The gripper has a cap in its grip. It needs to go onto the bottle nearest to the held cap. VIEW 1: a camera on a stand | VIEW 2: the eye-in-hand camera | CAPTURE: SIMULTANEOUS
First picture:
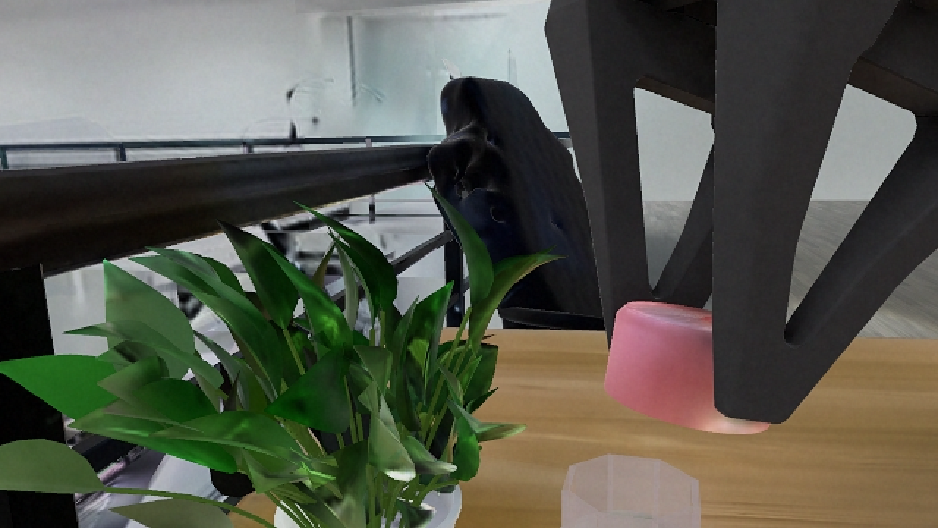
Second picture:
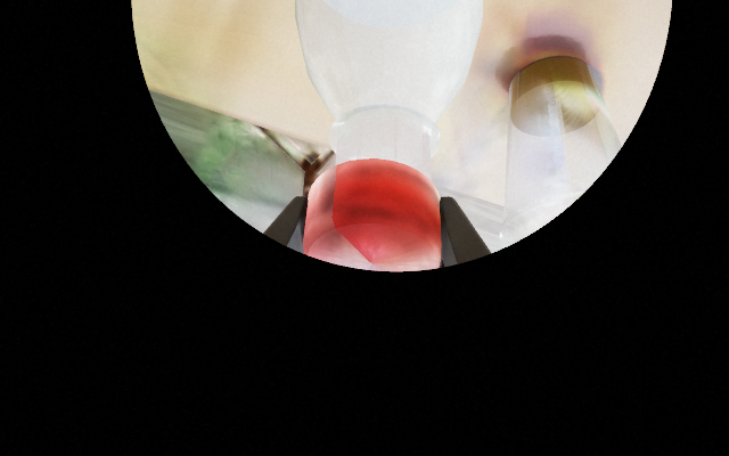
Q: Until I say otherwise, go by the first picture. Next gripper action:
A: Tilt the cap's tail end 8 degrees to the left and 6 degrees nearer to the camera, pivoting on its leading end. Move the cap 9.7 mm to the left and 9.6 mm nearer to the camera. Then guide it straight on.

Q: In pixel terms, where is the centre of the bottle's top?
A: [630, 485]

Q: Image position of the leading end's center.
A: [684, 401]

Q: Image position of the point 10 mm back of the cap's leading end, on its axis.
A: [693, 353]

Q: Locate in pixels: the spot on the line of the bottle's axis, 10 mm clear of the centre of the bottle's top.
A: [631, 436]

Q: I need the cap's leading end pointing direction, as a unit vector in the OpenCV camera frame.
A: [-0.15, 0.98, 0.13]

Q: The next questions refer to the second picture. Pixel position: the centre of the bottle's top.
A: [383, 185]

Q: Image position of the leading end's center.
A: [374, 205]

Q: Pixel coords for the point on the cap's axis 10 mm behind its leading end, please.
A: [373, 238]

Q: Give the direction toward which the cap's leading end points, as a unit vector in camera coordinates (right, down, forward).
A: [0.03, -0.79, 0.61]

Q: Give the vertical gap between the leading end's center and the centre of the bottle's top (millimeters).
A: 14.2

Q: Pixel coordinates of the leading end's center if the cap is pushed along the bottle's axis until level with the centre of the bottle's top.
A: [375, 157]

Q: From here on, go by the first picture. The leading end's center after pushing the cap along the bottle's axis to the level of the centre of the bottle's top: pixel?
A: [681, 467]
